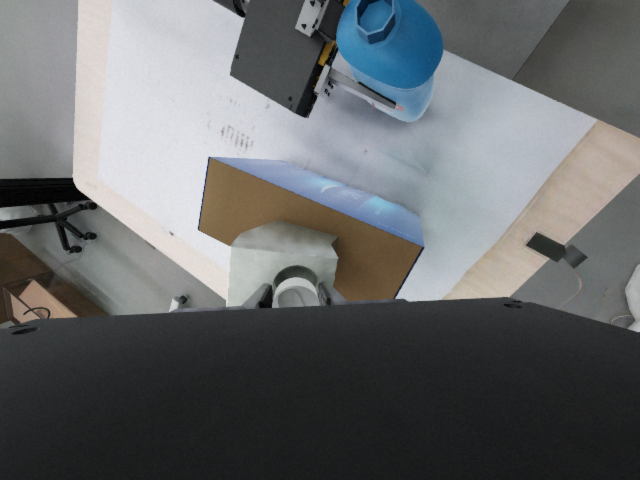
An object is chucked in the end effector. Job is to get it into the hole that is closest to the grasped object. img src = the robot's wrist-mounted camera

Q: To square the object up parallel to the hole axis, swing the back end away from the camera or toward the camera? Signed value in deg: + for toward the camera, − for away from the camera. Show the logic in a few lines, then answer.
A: Leading end at (295, 297)
10 mm back along its center line: (296, 304)
If it were straight, that would be at (296, 304)
The difference has a component of 0.5 px toward the camera
At about 1.27 px/mm, that's 0.5 / 1.27 = 0.4 mm
Its back end leans asin(0.4 / 10) = 2° that way, so its leading end points away from the camera
=> -2
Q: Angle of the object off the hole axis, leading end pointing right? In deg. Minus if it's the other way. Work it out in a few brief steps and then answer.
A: Leading end at (295, 297)
10 mm back along its center line: (296, 304)
If it were straight, that would be at (296, 304)
The difference has a component of 0.2 px left
At about 1.44 px/mm, that's 0.2 / 1.44 = 0.1 mm
Its back end leans asin(0.1 / 10) = 1° that way, so its leading end points right
=> +1
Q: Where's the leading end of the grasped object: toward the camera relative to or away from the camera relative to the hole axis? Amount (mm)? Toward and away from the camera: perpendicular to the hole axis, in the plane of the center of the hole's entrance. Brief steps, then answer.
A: Leading end at (295, 297), hole at (296, 287)
Gap along the axis ≈ 1.7 mm
Pushed straight in, it lands at (295, 296)
Its miss has a component of 8.7 px away from the camera
Scale that way ≈ 1.22 px/mm
Offset = 8.7 / 1.22 = 7.1 mm
=> Away, 7.1 mm
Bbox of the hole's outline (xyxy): [272, 265, 319, 308]
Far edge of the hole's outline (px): (297, 308)
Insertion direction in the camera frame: [-0.12, -0.27, 0.96]
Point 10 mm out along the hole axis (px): (296, 294)
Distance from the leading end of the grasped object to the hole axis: 7.2 mm
